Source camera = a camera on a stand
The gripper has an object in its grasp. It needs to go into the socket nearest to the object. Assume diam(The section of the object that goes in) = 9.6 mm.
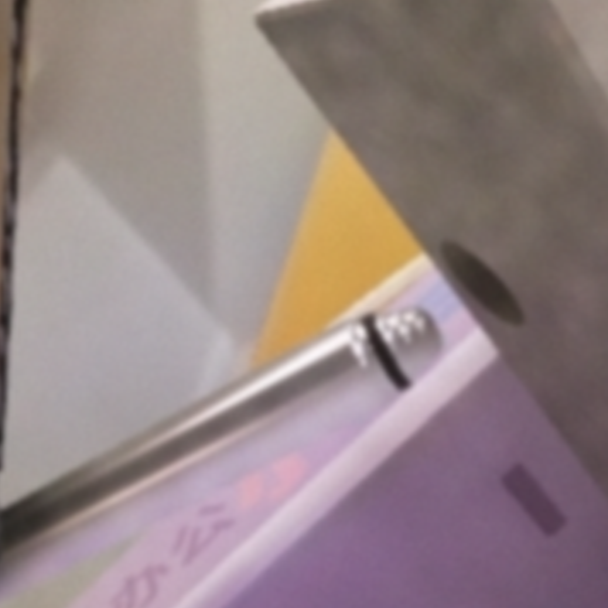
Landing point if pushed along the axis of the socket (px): (476, 287)

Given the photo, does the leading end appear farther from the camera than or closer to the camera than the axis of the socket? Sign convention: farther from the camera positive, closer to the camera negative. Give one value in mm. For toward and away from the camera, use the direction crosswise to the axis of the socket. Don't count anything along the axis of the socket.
2

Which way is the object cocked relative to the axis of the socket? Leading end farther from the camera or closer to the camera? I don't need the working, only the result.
Closer

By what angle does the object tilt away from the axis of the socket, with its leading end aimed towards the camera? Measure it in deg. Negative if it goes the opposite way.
15.3
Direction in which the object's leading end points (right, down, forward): [0.82, -0.45, -0.35]

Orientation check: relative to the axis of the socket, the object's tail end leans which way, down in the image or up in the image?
Up

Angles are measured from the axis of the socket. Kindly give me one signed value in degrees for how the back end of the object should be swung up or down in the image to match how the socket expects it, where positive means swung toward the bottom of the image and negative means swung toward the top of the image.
+14.7°
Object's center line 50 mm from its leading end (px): (37, 538)
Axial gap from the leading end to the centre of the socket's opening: 5 mm
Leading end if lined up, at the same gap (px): (439, 322)
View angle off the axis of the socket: 75.0°
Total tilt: 21.1°
